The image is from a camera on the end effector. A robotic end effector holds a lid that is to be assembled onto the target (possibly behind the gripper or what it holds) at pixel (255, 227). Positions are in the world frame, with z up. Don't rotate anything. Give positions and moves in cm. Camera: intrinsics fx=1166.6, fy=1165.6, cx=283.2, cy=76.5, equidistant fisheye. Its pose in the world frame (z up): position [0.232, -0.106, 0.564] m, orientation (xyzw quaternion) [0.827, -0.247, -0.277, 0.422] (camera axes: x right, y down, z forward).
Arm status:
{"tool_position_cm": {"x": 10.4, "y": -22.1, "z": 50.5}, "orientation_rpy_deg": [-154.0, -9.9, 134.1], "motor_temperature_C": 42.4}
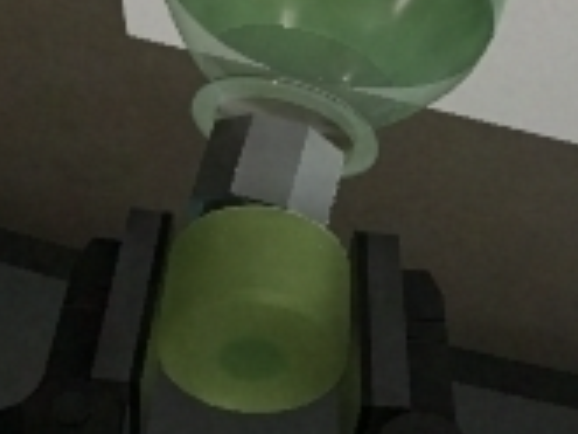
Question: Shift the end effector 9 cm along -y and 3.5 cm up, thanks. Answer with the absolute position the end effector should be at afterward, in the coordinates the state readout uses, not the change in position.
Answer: {"x": 10.4, "y": -31.1, "z": 54.0}
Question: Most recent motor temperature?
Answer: 42.4 C
